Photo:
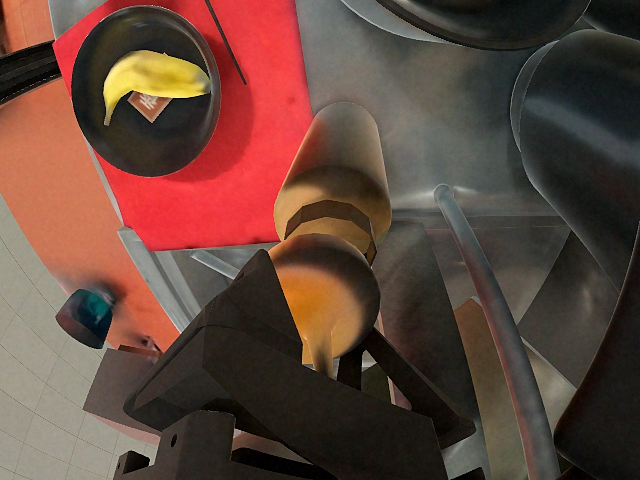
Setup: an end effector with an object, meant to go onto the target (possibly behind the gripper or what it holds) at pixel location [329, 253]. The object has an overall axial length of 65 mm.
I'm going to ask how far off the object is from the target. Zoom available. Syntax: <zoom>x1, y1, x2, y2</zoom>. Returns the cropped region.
<zoom>170, 60, 550, 440</zoom>
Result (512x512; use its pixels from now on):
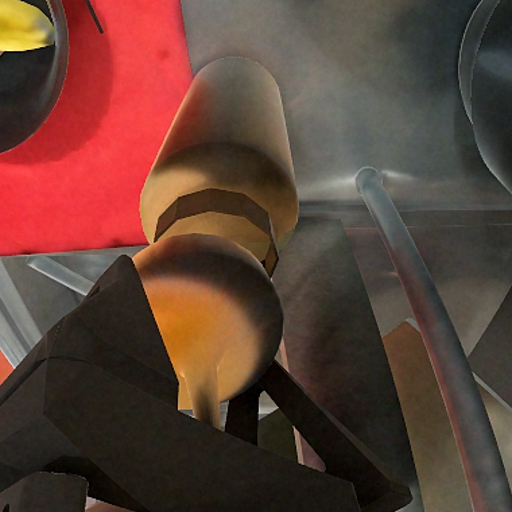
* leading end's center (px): (191, 315)
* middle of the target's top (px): (214, 261)
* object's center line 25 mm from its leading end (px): (203, 357)
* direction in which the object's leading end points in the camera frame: [-0.17, -0.36, 0.92]
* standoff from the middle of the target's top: 0.0361 m
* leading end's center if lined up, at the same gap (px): (213, 328)
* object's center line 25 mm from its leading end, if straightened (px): (187, 375)
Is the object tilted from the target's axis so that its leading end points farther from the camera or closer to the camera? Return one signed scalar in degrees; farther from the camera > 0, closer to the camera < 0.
+19
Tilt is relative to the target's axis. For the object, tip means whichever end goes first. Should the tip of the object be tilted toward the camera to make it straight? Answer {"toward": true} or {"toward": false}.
{"toward": true}
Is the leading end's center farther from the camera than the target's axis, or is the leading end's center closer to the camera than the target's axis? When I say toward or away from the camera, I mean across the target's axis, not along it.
closer
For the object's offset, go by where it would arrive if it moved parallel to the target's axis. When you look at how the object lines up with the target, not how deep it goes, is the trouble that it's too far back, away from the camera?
No
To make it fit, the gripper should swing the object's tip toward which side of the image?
Right
